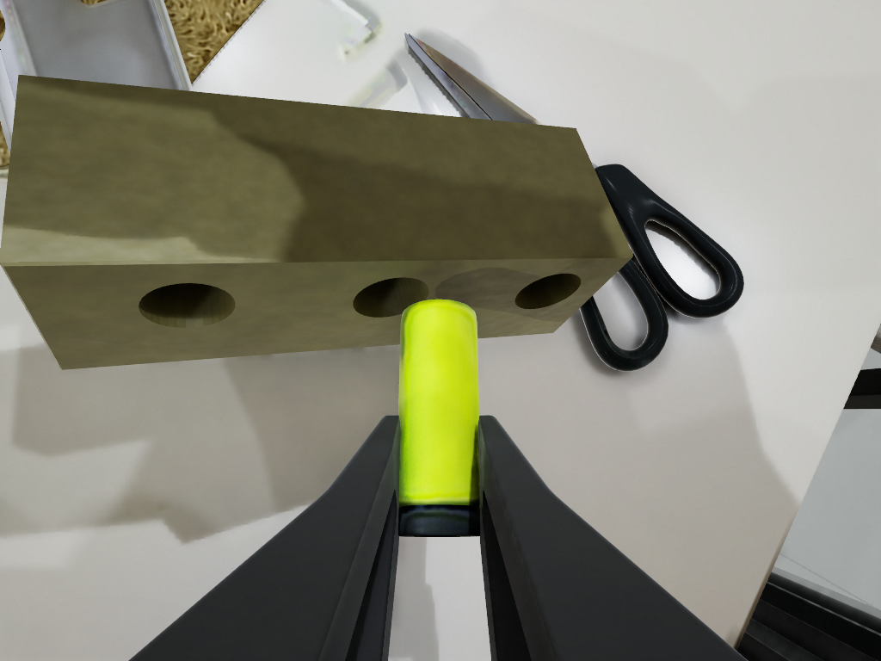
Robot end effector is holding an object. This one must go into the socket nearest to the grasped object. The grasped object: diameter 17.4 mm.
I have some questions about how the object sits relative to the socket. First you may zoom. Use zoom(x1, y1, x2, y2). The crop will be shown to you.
zoom(210, 100, 720, 610)
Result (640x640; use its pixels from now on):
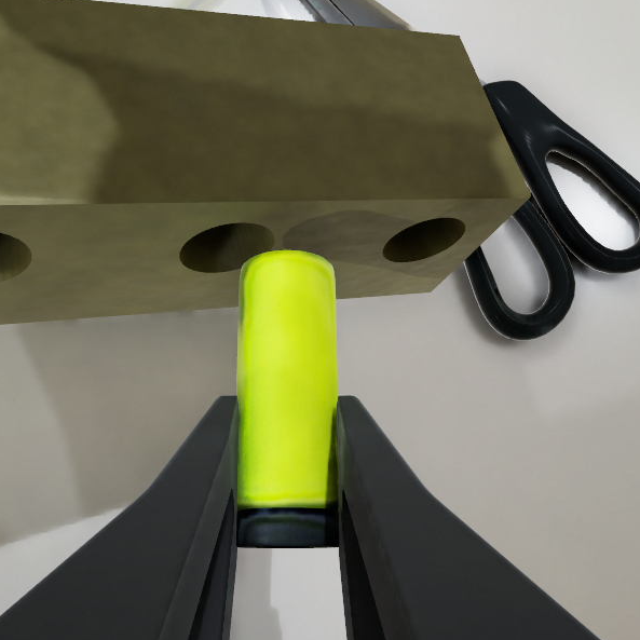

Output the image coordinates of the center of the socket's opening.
(227, 249)

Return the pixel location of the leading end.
(287, 266)

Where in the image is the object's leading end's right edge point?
(333, 265)

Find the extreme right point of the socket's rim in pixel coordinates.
(274, 237)

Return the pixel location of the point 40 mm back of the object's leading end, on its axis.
(287, 493)

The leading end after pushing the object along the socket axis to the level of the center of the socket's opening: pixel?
(276, 226)

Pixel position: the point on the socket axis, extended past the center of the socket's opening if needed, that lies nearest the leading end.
(236, 288)

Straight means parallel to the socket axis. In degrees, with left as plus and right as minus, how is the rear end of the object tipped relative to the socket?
+13.7°

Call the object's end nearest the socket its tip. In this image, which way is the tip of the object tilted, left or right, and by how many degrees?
Right, 13.7 degrees

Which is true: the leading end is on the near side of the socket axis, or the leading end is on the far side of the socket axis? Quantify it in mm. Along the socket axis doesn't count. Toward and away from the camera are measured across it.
near side, 4.0 mm

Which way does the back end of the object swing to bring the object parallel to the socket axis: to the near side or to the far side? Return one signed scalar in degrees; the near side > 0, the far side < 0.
2.8

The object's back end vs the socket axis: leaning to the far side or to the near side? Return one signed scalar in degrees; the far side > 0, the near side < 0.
2.8

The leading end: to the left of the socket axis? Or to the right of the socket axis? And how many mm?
right, 10.1 mm

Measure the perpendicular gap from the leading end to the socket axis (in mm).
10.8 mm
